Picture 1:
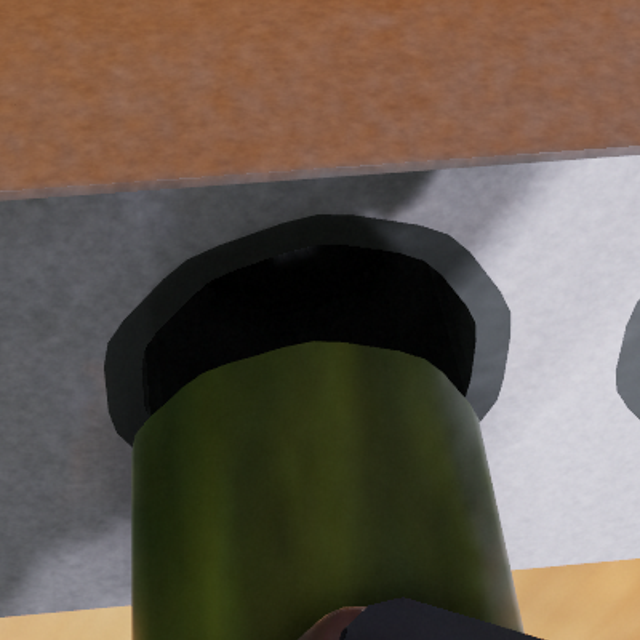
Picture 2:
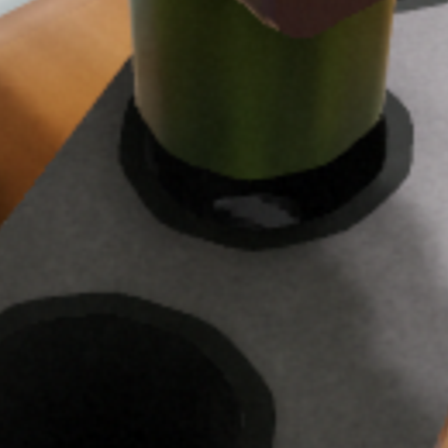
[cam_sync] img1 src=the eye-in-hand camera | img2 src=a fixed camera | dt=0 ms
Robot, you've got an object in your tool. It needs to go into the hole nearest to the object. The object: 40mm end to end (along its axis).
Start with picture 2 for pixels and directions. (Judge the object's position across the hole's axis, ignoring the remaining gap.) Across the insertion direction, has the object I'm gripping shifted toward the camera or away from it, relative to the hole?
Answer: It has shifted toward the camera.

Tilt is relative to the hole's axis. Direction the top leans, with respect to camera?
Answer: Toward the camera.

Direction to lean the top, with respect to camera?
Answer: Away from the camera.

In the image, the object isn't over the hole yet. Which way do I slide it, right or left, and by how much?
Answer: Right, 0.6 mm
